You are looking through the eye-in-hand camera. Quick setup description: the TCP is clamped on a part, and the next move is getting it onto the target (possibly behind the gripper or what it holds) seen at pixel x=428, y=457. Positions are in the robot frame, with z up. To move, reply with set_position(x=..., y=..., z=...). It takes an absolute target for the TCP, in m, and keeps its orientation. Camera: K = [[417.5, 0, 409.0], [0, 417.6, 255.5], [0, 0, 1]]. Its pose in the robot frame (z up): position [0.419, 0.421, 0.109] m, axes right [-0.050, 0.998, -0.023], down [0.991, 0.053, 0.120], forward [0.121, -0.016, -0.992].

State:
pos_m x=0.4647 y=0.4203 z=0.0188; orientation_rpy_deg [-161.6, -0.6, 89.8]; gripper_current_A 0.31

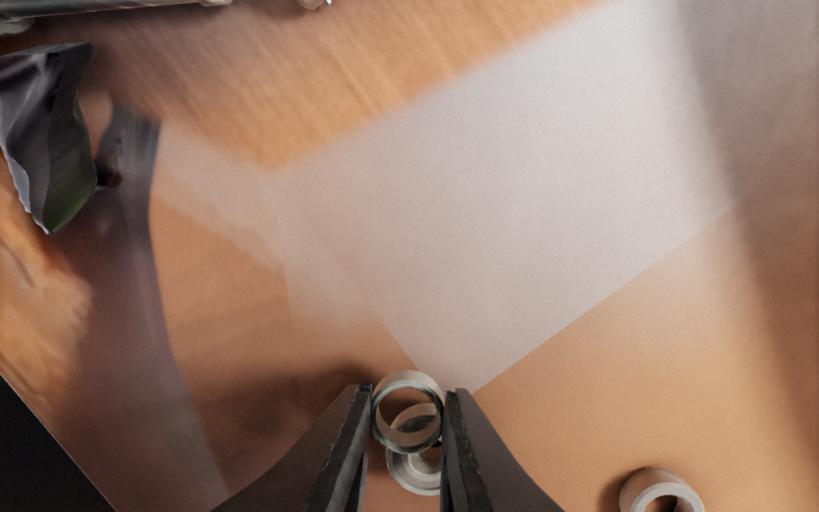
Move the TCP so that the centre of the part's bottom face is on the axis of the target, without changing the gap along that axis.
set_position(x=0.4792, y=0.4261, z=0.0188)
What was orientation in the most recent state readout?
[-161.6, -0.6, 89.8]
